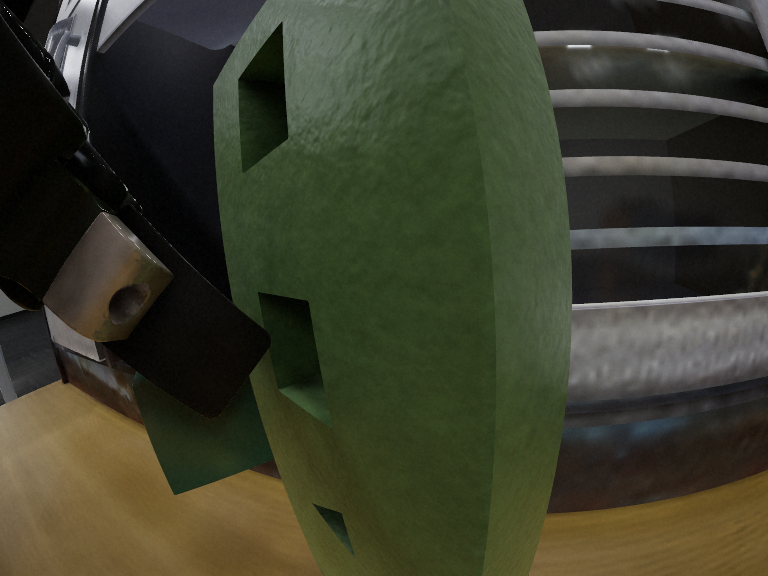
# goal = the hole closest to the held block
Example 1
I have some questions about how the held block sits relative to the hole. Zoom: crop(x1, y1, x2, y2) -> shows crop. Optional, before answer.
crop(60, 200, 360, 500)
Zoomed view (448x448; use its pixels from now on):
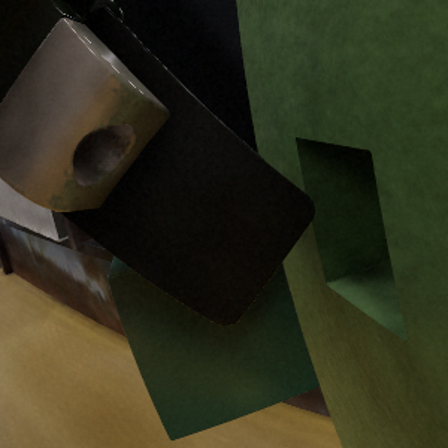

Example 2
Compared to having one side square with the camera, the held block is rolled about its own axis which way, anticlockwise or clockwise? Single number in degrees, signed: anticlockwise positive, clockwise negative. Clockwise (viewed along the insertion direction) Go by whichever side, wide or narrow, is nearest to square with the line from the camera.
-16

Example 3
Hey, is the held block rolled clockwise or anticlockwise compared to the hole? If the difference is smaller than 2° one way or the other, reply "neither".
Anticlockwise

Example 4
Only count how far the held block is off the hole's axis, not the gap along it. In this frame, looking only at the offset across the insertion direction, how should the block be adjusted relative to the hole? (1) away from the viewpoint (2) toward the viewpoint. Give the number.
2

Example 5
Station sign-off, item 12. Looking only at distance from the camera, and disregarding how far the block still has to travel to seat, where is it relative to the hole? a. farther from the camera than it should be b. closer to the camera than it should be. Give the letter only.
a

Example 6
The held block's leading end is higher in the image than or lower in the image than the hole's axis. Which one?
Lower

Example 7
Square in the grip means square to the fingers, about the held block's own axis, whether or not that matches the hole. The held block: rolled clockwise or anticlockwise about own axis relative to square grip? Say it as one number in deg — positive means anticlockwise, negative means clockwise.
+11

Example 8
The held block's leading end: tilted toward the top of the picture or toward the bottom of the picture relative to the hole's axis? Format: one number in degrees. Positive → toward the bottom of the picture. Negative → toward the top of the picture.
+1

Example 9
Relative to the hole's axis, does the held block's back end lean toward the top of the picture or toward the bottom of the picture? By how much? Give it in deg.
Up, 1°
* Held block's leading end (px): (274, 296)
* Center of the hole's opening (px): (343, 231)
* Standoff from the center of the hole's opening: 11 mm
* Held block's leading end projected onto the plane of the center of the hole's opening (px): (330, 276)
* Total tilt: 1°
